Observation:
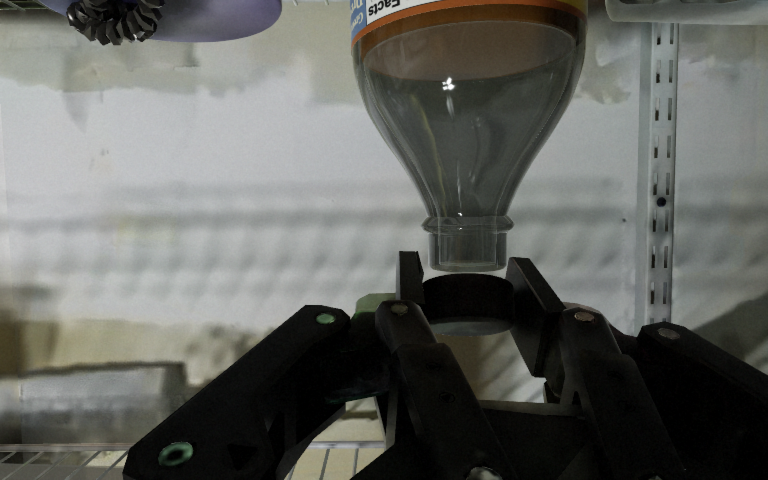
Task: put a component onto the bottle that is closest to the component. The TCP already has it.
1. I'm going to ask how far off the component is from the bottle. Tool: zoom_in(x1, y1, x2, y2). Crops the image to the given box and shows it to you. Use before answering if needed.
zoom_in(390, 230, 530, 370)
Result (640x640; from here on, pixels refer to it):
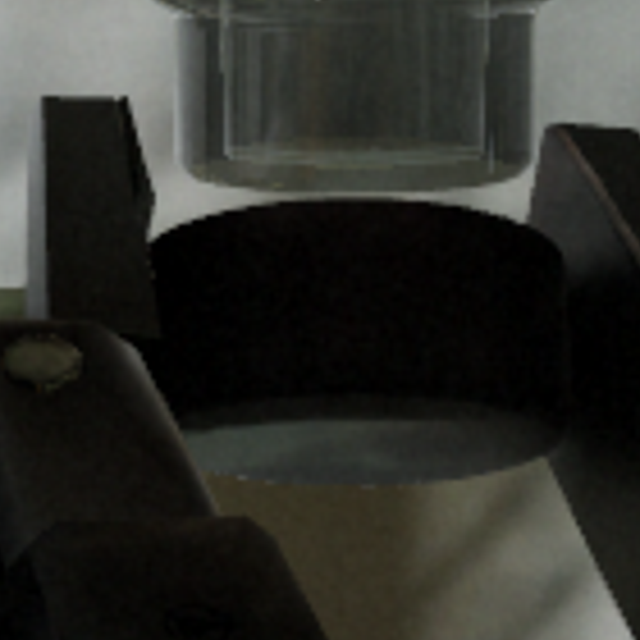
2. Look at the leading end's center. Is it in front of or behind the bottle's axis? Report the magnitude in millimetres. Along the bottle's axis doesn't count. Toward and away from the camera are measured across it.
Hard to tell from this view: probably between 1.0 mm behind and 13.0 mm behind. I'd look again from closer, or from another side.
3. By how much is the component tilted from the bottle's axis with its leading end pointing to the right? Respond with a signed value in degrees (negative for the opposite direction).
-2
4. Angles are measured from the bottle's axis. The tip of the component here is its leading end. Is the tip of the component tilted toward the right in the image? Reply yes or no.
no
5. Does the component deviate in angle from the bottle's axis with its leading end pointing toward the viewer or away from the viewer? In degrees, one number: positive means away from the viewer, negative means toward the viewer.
27
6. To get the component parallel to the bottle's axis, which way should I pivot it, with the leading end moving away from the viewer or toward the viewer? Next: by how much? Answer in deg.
Toward, 27°
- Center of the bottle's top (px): (351, 173)
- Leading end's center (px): (345, 266)
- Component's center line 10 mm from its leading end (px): (349, 404)
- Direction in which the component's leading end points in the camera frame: [0.04, -0.92, 0.39]
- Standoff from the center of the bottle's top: 7.0 mm
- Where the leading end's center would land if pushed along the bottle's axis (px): (346, 168)
